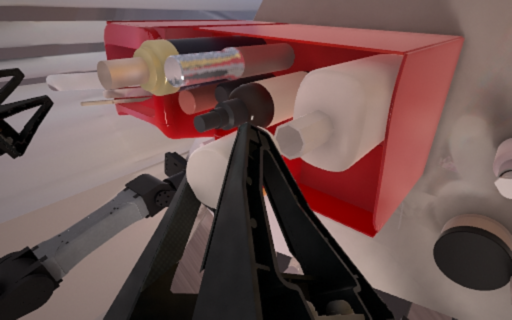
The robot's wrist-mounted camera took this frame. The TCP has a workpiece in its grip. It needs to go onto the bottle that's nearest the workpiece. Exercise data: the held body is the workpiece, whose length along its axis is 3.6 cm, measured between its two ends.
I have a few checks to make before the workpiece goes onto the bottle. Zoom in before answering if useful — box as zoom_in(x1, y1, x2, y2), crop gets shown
zoom_in(150, 50, 330, 230)
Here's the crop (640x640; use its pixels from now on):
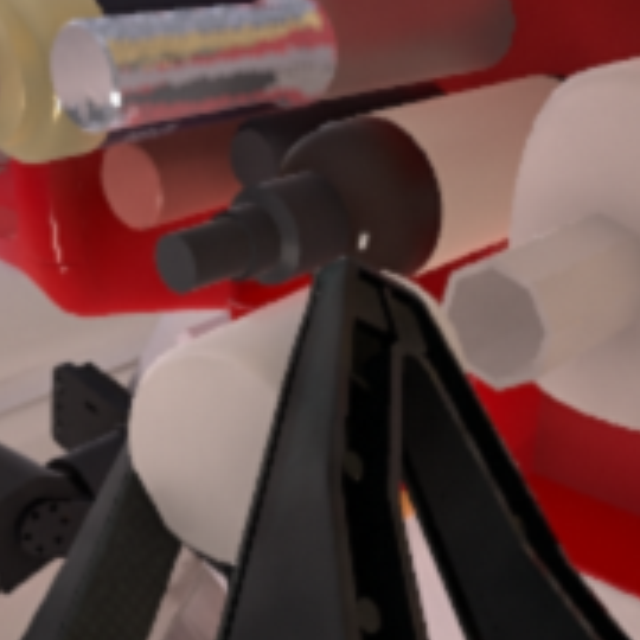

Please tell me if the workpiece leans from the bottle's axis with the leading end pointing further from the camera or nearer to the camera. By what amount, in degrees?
Further, 12.8 degrees

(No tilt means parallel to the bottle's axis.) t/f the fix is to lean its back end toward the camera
false

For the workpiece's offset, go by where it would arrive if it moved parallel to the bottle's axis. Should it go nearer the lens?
No
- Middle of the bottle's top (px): (493,324)
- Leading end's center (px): (374,365)
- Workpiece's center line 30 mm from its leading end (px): (249,442)
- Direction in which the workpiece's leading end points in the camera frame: [0.45, -0.30, 0.84]
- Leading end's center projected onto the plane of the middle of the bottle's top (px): (494,307)
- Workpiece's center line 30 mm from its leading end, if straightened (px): (205,448)
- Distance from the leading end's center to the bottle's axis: 3 mm
